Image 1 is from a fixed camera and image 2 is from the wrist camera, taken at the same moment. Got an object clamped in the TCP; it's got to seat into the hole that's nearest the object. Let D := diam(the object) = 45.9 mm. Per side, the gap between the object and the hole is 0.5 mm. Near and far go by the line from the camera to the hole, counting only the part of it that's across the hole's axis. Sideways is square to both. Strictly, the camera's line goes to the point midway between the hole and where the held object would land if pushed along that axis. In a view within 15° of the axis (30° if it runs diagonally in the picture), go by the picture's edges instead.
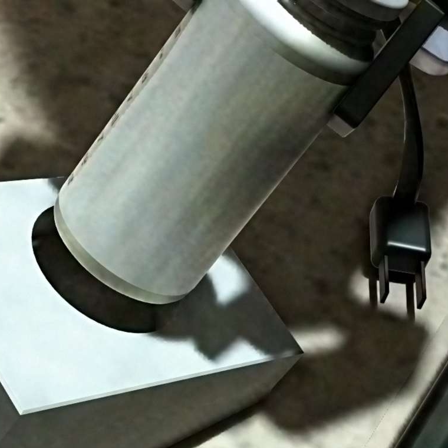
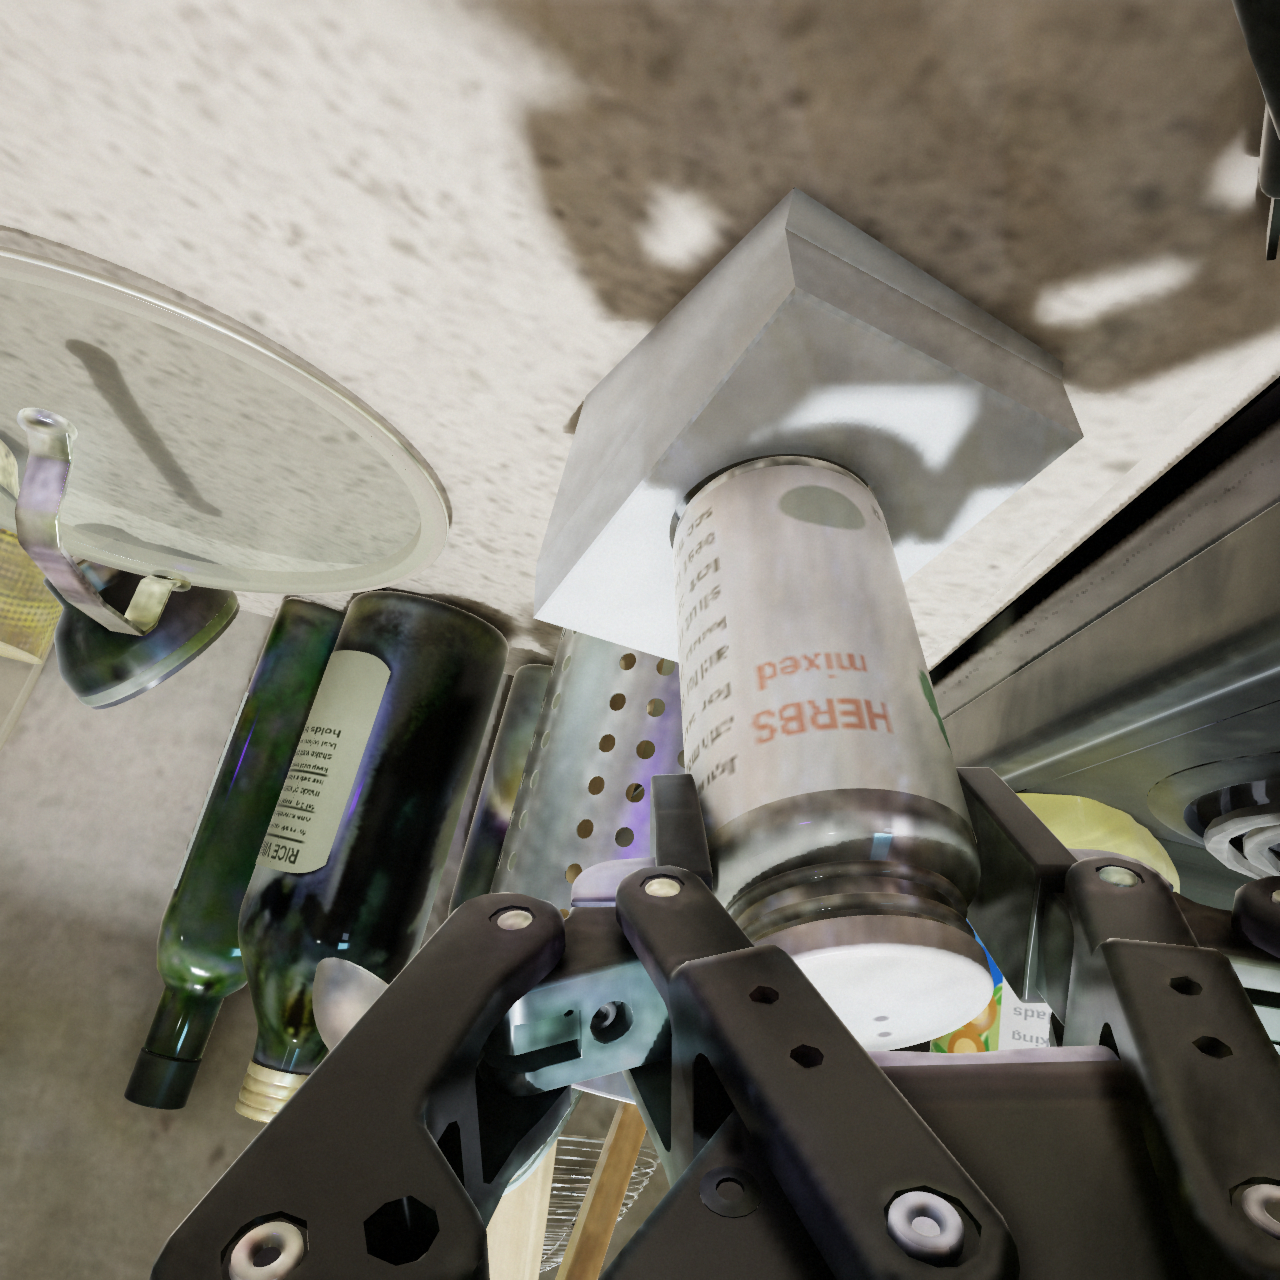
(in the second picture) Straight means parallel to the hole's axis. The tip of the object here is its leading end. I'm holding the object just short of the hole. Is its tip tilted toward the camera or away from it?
Away from the camera.
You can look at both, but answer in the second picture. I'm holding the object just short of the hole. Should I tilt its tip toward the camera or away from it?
Toward the camera.
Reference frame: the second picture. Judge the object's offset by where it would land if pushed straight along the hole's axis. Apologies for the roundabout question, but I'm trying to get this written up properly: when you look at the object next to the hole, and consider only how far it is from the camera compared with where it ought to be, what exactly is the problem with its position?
It's too close to the camera
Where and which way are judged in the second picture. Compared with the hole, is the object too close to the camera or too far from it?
Too close
